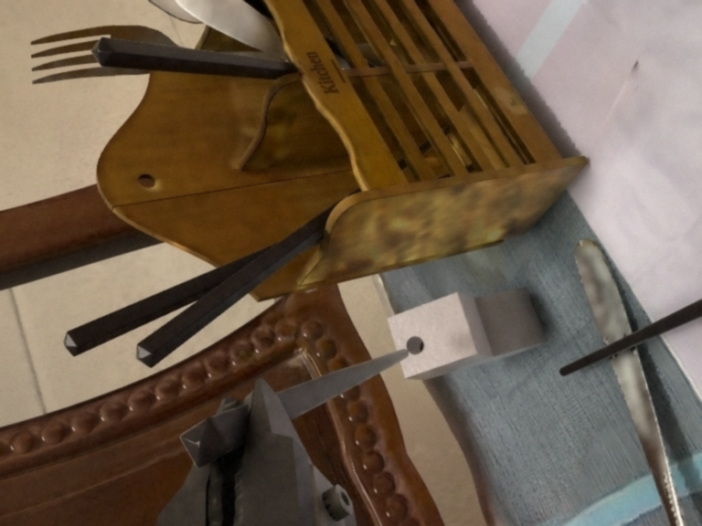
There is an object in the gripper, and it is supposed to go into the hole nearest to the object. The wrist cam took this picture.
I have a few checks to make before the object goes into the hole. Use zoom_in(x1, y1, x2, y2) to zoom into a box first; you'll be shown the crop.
zoom_in(360, 310, 470, 420)
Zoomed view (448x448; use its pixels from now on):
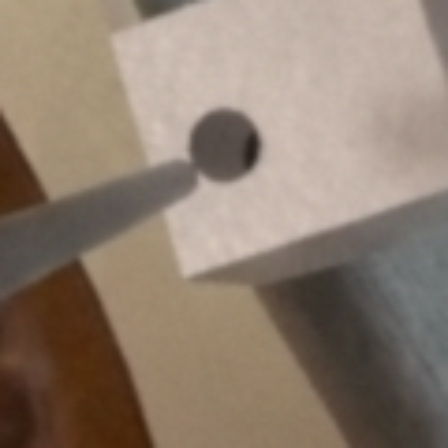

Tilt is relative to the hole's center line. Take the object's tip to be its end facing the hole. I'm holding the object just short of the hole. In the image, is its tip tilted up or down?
Up

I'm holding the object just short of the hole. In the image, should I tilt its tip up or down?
Down

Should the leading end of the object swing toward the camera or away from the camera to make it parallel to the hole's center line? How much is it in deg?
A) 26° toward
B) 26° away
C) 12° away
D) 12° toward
D

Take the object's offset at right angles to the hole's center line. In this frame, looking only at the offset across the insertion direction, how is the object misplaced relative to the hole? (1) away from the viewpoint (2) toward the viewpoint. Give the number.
2

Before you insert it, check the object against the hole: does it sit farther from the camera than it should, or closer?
Closer

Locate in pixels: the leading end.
(180, 177)

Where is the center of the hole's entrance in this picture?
(224, 145)

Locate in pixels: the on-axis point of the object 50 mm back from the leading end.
(103, 211)

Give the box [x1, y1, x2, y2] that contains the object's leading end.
[160, 158, 199, 197]

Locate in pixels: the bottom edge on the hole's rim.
(218, 183)

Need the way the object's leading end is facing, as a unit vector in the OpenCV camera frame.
[0.21, 0.04, 0.98]

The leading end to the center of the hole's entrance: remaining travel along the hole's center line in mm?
27.7 mm

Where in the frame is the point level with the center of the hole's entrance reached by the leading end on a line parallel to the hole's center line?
(255, 189)

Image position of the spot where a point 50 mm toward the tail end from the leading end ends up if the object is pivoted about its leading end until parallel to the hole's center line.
(14, 153)
